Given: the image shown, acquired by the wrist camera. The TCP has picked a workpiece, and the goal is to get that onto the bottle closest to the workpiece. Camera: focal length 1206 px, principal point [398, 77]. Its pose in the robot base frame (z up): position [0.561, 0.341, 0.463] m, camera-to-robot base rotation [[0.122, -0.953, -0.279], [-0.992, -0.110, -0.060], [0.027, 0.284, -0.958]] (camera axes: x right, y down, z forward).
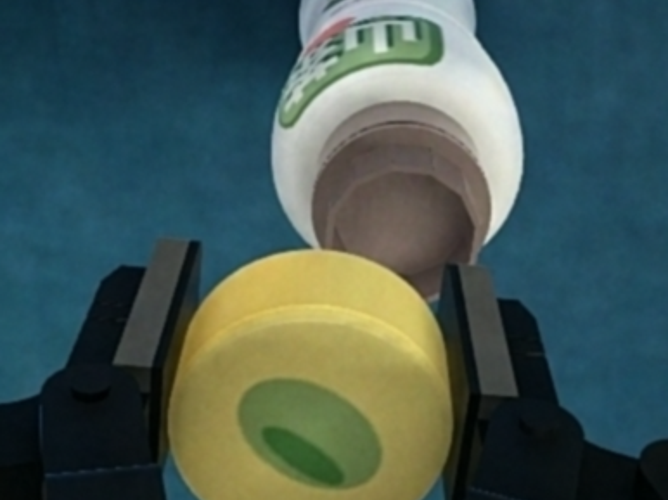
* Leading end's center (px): [315, 361]
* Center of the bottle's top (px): [403, 238]
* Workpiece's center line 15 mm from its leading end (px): [311, 421]
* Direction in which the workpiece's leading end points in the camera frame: [-0.03, -0.36, 0.93]
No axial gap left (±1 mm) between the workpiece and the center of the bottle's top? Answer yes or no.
No
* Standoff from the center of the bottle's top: 78 mm
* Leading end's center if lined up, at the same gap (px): [418, 441]
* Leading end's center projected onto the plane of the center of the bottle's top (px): [329, 177]
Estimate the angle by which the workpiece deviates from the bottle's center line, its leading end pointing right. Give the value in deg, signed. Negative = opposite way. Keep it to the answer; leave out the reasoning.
0
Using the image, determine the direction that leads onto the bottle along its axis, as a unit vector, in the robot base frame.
[0.00, 0.00, -1.00]
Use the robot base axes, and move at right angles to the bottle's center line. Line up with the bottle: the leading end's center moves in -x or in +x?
-x
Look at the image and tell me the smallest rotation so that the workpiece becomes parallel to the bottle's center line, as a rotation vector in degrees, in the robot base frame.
[-1, 4, 0]
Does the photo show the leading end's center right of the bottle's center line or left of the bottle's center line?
Left
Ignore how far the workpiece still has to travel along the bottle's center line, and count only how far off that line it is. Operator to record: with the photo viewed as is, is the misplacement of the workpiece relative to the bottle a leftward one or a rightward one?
Leftward
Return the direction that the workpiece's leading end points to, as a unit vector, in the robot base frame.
[0.08, 0.01, -1.00]
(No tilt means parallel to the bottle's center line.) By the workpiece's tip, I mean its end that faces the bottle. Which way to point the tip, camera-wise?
Away from the camera.
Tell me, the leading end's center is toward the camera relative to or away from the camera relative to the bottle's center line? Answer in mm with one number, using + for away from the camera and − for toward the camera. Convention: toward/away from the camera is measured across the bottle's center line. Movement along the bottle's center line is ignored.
-14
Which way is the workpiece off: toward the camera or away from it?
Toward the camera, 14 mm.
